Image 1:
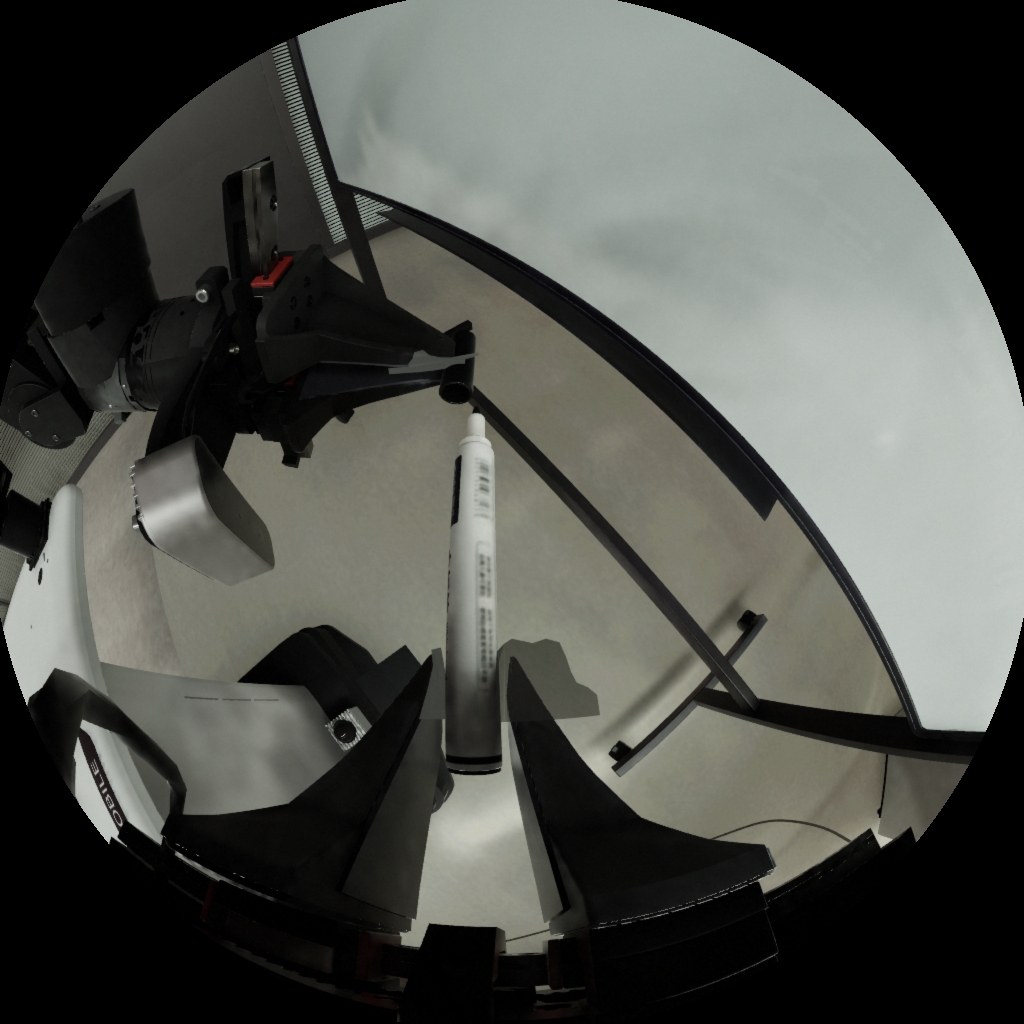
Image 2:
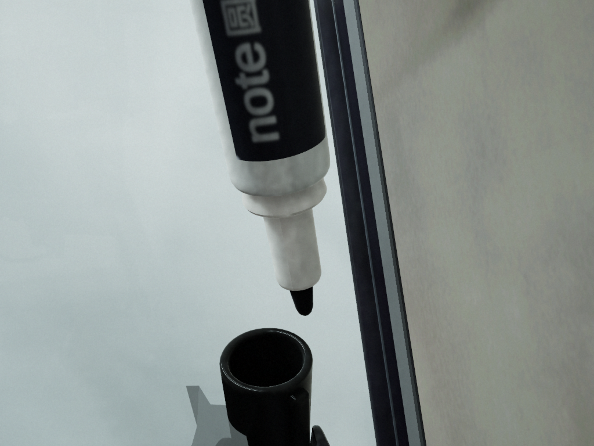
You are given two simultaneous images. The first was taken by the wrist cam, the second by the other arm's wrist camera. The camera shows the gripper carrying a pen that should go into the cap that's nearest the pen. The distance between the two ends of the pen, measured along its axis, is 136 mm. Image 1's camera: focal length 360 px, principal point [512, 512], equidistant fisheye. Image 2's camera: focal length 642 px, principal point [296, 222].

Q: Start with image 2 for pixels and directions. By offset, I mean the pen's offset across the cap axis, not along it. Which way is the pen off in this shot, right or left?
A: It's off to the right.
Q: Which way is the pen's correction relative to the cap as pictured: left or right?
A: Left
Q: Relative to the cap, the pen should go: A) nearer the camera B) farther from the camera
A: A
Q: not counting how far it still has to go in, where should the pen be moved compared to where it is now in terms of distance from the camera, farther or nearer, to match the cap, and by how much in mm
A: nearer, 9.9 mm
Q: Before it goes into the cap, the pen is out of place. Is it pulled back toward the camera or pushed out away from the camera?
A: Pushed out
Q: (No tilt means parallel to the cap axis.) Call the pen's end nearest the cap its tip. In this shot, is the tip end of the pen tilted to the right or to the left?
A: It's tilted to the right.
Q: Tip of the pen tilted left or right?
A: Right
